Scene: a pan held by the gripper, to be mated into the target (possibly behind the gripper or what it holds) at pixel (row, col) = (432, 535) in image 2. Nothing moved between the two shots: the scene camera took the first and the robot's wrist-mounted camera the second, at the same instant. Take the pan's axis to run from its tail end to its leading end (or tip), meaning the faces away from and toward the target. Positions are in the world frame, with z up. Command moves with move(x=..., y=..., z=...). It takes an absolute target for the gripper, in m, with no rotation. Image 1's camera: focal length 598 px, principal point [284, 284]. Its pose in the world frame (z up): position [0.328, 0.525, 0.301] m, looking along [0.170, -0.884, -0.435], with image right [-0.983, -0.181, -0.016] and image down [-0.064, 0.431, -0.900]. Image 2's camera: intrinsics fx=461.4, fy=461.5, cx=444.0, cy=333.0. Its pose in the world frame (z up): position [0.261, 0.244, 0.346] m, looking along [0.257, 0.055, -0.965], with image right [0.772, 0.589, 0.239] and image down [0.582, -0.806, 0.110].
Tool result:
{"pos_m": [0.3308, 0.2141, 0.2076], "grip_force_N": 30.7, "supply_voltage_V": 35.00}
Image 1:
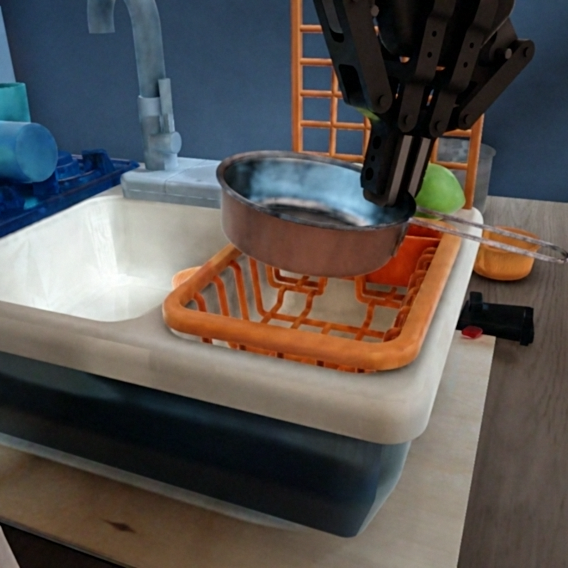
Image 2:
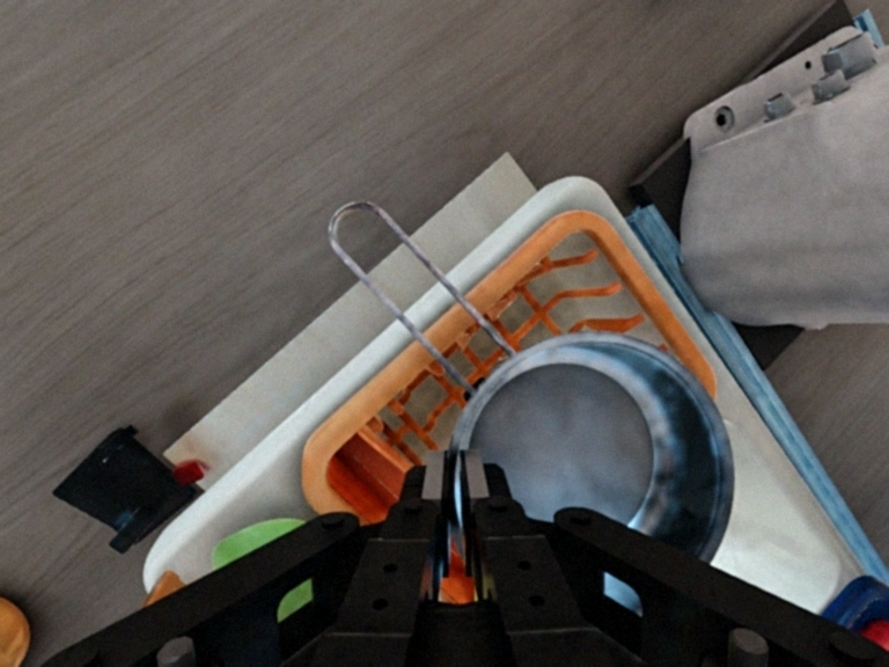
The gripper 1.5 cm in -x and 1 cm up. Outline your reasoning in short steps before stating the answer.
Now at [0.3308, 0.2141, 0.2076]
Move by [-0.0150, 0.0000, 0.0100]
x: 0.3308 - 0.0150 = 0.3158
y: 0.2141 + 0.0000 = 0.2141
z: 0.2076 + 0.0100 = 0.2176
So: move(x=0.3158, y=0.2141, z=0.2176)

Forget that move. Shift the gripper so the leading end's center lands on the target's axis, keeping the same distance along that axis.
move(x=0.3204, y=0.2165, z=0.2076)
